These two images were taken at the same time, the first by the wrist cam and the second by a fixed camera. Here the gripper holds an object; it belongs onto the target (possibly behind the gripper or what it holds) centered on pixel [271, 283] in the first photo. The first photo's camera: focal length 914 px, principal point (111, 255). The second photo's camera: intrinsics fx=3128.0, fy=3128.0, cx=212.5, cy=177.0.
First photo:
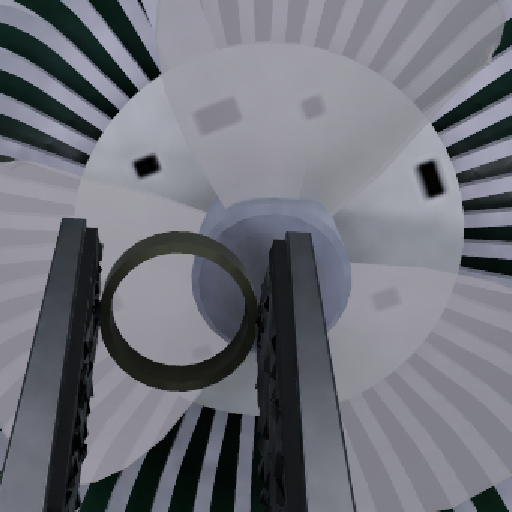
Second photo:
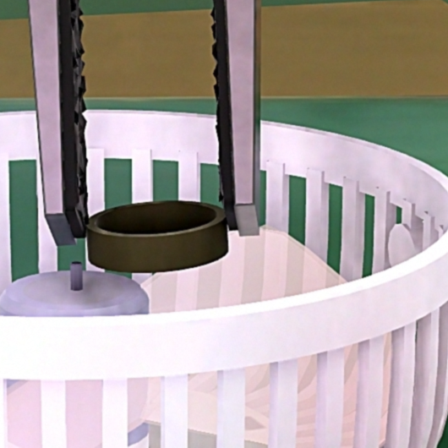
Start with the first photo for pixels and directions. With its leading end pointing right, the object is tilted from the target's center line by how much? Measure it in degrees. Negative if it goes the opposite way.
-4
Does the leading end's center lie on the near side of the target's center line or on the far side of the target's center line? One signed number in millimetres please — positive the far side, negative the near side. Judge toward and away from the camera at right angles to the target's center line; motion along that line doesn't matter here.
2.8
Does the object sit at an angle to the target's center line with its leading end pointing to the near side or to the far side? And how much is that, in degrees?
near side, 1°
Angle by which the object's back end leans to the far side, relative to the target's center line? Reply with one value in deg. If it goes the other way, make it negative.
1
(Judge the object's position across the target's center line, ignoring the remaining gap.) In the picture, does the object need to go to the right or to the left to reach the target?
It needs to go to the right.
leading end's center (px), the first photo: (178, 304)
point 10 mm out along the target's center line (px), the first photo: (273, 300)
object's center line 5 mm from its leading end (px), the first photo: (178, 314)
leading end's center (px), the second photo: (158, 253)
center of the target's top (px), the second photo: (73, 289)
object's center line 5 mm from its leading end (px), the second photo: (156, 229)
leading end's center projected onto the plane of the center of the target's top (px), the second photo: (158, 285)
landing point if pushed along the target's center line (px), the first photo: (180, 293)
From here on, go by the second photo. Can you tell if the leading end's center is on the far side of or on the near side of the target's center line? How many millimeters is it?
far side, 2.4 mm
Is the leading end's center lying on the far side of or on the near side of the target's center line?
far side
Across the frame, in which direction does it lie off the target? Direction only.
right
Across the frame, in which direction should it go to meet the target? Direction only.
left
